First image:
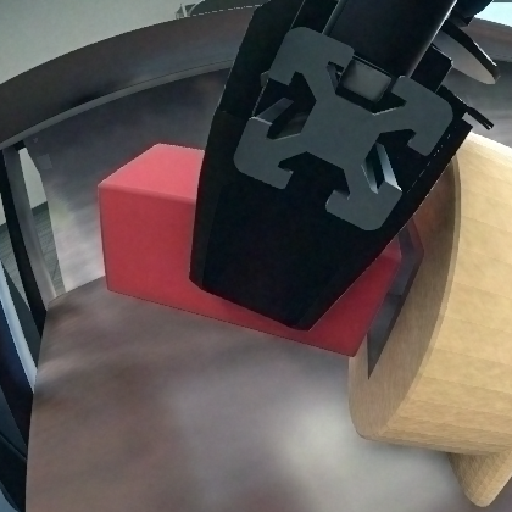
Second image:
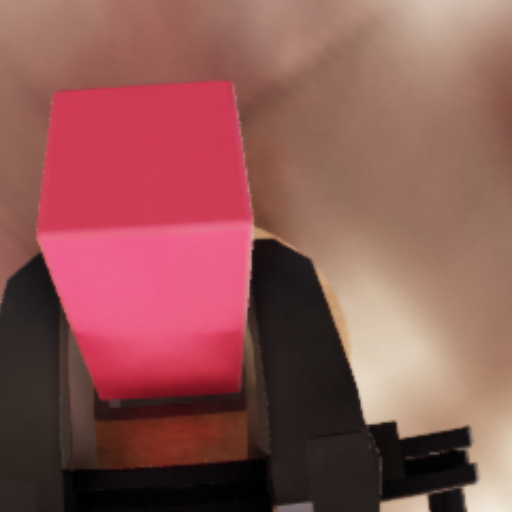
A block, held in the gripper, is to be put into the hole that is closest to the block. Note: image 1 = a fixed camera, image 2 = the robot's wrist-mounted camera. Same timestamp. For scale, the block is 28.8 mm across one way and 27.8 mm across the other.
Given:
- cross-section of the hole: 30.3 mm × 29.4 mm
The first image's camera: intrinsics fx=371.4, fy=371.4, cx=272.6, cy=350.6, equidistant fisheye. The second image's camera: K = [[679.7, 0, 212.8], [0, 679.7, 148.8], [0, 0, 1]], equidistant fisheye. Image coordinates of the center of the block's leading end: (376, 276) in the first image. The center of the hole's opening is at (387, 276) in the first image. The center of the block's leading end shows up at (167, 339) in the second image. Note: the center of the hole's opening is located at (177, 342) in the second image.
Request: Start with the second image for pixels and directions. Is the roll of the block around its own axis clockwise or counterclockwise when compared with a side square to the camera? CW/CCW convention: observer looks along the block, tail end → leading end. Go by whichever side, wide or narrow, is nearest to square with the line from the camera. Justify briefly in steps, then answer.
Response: Across its leading end, its midline runs from (100, 342) to (234, 334)
Square to the camera, that would run from (100, 347) to (233, 329)
So it's rolled about 5° clockwise
Answer: Clockwise
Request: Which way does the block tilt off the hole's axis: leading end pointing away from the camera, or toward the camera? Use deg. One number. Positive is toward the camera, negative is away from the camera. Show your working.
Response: Leading end at (167, 339)
50 mm back along its center line: (147, 194)
If it were straight, that would be at (140, 174)
The difference has a component of 20.4 px toward the camera
At about 4.63 px/mm, that's 20.4 / 4.63 = 4.4 mm
Its tail end leans asin(4.4 / 50) = 5° that way, so its leading end points away from the camera
Answer: -5
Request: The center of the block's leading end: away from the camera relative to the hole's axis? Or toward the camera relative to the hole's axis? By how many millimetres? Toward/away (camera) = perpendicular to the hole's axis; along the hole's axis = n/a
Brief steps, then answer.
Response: The second image: leading end at (167, 339), hole at (177, 342)
The first image: leading end at (376, 276), hole at (387, 276)
Let g be the gap along the axis, d the offset away from the second image's camera, and s the offset to the right in the second image
s ≈ -2.0 mm
In the second image it looks 1.1 mm out along the axis: 0.51 g + 0.86 d + 0.01 s = 1.1
In the first image it looks 2.4 mm out along the axis: 0.97 g + 0.1 d + 0.2 s = 2.4
Solving: g = 2.9 mm, d = -0.4 mm
Answer: 0.4 mm toward
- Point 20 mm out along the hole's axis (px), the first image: (304, 258)
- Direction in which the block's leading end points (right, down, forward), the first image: [0.96, 0.27, 0.02]
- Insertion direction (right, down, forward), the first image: [0.98, 0.19, -0.03]
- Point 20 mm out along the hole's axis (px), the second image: (169, 290)
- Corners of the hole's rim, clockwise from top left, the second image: (108, 293), (239, 282), (255, 396), (108, 408)
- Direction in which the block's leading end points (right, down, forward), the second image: [0.00, 0.67, 0.75]
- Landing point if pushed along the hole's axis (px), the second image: (168, 345)
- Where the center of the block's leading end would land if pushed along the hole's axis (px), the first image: (388, 279)
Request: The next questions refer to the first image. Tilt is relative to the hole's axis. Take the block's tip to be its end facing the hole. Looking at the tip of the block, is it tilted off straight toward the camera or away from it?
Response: Away
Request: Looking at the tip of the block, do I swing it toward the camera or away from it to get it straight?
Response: Toward
